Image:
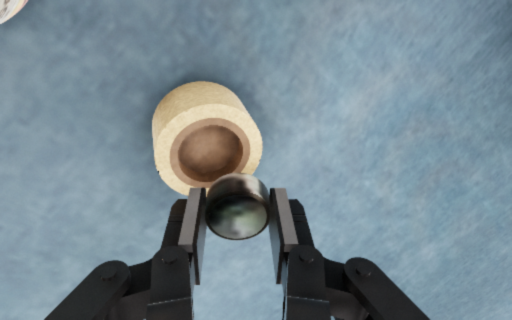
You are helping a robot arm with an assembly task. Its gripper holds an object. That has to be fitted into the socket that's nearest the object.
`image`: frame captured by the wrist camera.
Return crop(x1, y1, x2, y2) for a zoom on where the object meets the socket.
crop(120, 70, 310, 260)
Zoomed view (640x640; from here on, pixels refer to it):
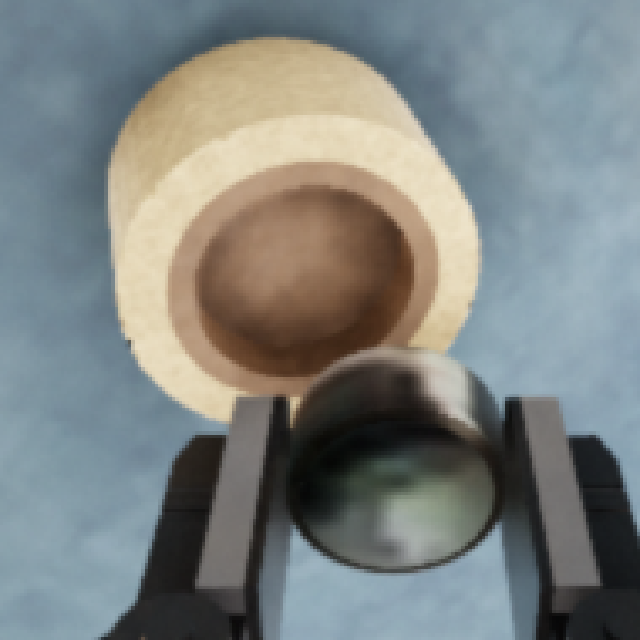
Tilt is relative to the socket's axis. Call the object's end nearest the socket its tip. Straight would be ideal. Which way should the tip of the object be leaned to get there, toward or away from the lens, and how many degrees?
Toward the lens, 3.2°
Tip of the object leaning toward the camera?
No
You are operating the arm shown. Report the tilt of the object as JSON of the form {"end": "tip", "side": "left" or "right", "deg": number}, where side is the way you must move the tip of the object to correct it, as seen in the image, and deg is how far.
{"end": "tip", "side": "left", "deg": 12.2}
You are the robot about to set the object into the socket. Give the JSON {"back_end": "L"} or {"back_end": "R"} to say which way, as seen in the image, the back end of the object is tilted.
{"back_end": "L"}
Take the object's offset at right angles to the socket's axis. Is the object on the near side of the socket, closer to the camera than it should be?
No
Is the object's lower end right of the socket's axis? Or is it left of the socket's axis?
right
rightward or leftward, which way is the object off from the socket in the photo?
rightward
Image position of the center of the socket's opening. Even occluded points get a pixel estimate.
(306, 287)
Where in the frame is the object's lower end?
(396, 430)
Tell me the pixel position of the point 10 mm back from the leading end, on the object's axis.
(398, 477)
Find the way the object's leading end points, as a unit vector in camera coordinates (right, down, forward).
[-0.07, -0.54, 0.84]
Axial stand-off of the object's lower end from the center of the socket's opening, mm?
15.4 mm
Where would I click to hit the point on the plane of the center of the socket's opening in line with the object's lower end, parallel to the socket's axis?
(372, 369)
